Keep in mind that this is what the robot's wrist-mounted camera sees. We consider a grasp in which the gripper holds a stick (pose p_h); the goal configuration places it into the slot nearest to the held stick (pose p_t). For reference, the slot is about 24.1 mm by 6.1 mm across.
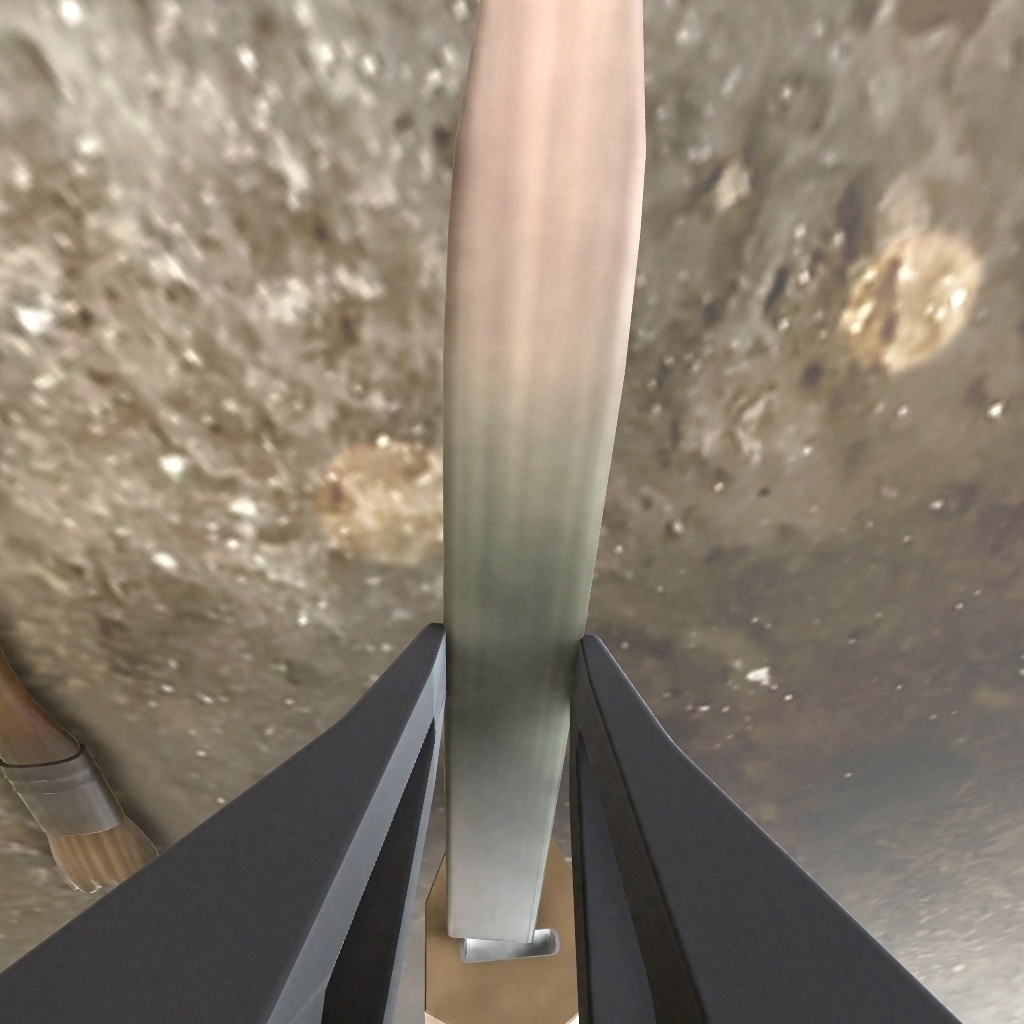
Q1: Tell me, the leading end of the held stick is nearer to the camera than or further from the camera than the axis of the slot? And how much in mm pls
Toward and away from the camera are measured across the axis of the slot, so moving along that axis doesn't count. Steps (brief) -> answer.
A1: Leading end at (490, 933), slot at (509, 945)
Gap along the axis ≈ 1.3 mm
Pushed straight in, it lands at (490, 935)
Its miss has a component of 7.6 px further from the camera
Scale that way ≈ 4.13 px/mm
Offset = 7.6 / 4.13 = 1.8 mm
So: Further, 1.8 mm
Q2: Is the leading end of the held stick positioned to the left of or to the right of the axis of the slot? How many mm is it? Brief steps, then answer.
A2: Leading end at (490, 933), slot at (509, 945)
Gap along the axis ≈ 1.3 mm
Pushed straight in, it lands at (490, 935)
Its miss has a component of 20.5 px to the left
Scale that way ≈ 3.81 px/mm
Offset = 20.5 / 3.81 = 5.4 mm
So: Left, 5.4 mm
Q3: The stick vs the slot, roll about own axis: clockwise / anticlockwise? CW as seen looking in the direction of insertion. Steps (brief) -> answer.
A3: Across its leading end, its midline runs from (447, 929) to (532, 936)
Matched to the slot, that would run from (447, 937) to (532, 929)
So it's rolled about 9° clockwise
So: Clockwise
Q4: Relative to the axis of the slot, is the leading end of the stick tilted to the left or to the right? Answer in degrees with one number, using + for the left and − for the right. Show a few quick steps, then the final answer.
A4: Leading end at (490, 933)
50 mm back along its center line: (497, 835)
If it were straight, that would be at (496, 822)
The difference has a component of 2.5 px to the right
At about 4.55 px/mm, that's 2.5 / 4.55 = 0.5 mm
Its back end leans asin(0.5 / 50) = 1° that way, so its leading end points to the left
So: 1
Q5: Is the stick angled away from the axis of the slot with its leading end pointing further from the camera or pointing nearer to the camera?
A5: Further
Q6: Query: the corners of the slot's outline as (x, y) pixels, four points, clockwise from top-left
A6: (463, 936), (553, 928), (557, 953), (464, 962)
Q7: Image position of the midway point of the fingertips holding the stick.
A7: (510, 656)
